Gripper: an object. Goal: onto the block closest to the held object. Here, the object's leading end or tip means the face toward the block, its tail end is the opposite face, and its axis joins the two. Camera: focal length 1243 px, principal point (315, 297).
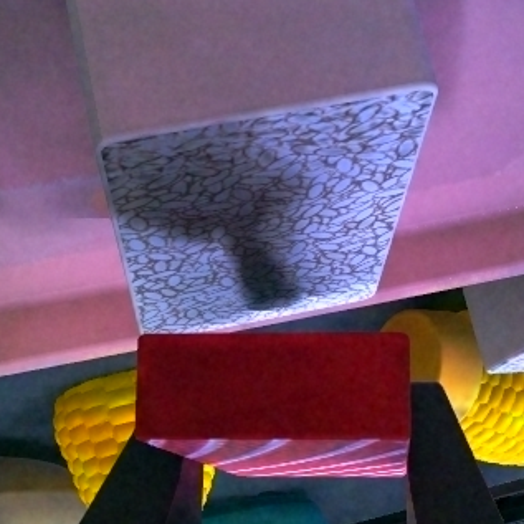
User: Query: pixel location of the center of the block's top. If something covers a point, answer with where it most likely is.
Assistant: (264, 238)

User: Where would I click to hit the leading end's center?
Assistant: (301, 381)

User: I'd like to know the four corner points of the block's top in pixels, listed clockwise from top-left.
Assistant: (88, 143), (448, 79), (376, 299), (139, 346)

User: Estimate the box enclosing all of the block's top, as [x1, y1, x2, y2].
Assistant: [88, 79, 448, 346]

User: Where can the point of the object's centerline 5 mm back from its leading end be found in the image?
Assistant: (301, 423)

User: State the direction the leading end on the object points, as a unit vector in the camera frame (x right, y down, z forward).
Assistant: [0.01, -0.98, 0.18]

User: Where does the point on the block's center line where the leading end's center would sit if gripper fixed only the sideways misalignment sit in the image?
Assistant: (299, 391)

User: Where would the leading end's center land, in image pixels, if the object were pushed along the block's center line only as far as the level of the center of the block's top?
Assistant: (265, 224)

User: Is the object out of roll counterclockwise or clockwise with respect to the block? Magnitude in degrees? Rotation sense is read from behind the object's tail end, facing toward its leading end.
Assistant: counterclockwise, 8°

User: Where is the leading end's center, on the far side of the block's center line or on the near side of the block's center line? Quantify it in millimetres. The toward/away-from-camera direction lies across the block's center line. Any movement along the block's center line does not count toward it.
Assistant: near side, 4.6 mm

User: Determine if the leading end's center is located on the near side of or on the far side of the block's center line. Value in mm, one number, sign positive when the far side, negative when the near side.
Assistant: -4.6

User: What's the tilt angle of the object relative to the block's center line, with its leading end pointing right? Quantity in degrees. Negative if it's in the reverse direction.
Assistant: 13

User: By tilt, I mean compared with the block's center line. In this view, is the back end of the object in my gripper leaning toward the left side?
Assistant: Yes

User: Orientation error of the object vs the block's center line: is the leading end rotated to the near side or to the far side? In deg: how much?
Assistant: near side, 7°

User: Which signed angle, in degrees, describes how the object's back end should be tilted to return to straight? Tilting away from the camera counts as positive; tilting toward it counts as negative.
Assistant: -7°
